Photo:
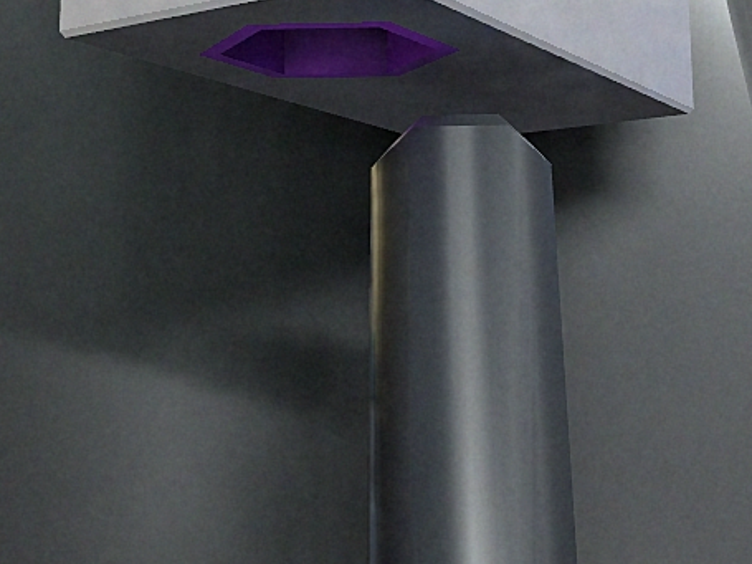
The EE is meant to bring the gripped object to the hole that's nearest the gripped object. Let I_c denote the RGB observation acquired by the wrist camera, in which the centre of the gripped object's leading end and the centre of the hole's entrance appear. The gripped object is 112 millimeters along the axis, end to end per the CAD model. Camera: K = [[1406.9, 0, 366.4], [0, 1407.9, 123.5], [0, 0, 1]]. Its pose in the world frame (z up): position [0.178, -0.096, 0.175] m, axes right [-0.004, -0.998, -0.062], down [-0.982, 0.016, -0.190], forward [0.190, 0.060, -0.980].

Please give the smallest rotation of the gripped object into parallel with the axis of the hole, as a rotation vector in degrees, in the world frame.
[0, -21, -1]

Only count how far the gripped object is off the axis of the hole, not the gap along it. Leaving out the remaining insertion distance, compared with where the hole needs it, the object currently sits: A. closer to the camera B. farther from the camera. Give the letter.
B

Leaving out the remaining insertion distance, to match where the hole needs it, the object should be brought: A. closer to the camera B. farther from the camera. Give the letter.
A

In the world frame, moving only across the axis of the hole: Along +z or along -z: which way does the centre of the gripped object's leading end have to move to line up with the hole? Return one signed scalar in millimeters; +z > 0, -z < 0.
+7.3

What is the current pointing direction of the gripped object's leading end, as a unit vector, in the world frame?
[0.93, 0.01, -0.36]

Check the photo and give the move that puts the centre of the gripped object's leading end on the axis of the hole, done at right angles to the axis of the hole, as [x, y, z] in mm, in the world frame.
[0.0, 12.0, 7.3]

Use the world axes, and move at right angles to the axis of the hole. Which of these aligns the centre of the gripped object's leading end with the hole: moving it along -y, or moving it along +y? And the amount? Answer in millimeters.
12.0 mm +y

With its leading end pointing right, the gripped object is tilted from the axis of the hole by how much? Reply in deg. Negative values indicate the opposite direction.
0

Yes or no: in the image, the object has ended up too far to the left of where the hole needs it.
No

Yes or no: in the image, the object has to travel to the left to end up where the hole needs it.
Yes

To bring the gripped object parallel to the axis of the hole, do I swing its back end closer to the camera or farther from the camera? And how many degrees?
21° farther

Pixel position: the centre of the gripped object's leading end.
[460, 148]

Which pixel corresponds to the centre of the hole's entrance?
[328, 52]

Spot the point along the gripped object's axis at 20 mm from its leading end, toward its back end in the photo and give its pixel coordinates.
[465, 344]

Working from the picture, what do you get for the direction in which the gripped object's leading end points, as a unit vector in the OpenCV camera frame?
[0.01, -0.85, 0.53]

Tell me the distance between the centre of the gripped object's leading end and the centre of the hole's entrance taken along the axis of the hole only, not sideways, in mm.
7.8

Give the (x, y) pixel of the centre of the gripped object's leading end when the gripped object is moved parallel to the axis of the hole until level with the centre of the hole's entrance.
[459, 68]

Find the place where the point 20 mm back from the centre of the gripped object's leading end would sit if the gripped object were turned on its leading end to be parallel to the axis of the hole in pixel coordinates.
[463, 361]

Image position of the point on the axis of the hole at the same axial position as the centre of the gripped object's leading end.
[328, 136]
